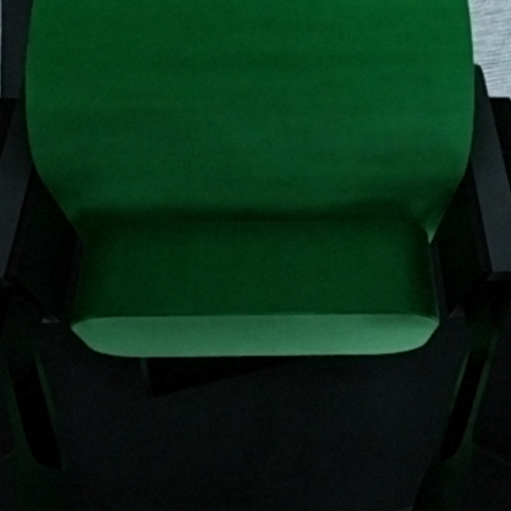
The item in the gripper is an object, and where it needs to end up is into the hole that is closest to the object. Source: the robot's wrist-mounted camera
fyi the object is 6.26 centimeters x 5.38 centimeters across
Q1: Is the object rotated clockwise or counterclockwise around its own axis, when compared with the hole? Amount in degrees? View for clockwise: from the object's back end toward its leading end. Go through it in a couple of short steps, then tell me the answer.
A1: Across its leading end, its midline runs from (114, 221) to (408, 219)
Matched to the hole, that would run from (113, 254) to (401, 187)
So it's rolled about 13° clockwise
Answer: 13 degrees clockwise
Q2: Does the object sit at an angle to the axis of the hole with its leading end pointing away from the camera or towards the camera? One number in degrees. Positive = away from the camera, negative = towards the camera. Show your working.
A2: If it were straight, the object would be seen about 23° from end-on
It's seen about 22° from end-on
Its back end leans 23 - 22 = 1° towards the camera, so its leading end points away from the camera
Answer: 1
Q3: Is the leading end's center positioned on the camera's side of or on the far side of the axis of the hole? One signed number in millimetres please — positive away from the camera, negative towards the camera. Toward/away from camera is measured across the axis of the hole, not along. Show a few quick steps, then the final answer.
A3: Leading end at (262, 220), hole at (261, 243)
Gap along the axis ≈ 21.4 mm
Pushed straight in, it lands at (261, 256)
Its miss has a component of 12.8 px towards the camera
Scale that way ≈ 4.06 px/mm
Offset = 12.8 / 4.06 = 3.2 mm
Answer: -3.2
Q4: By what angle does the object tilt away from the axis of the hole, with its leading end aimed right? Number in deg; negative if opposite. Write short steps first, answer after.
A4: Leading end at (262, 220)
50 mm back along its center line: (254, 92)
If it were straight, that would be at (267, 88)
The difference has a component of 12.5 px left
At about 6.57 px/mm, that's 12.5 / 6.57 = 1.9 mm
Its back end leans asin(1.9 / 50) = 2° that way, so its leading end points right
Answer: 2
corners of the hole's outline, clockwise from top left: (118, 169), (353, 124), (423, 326), (141, 400)
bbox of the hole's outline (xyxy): [118, 124, 423, 400]
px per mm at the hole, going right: 4.1
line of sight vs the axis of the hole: 21 degrees
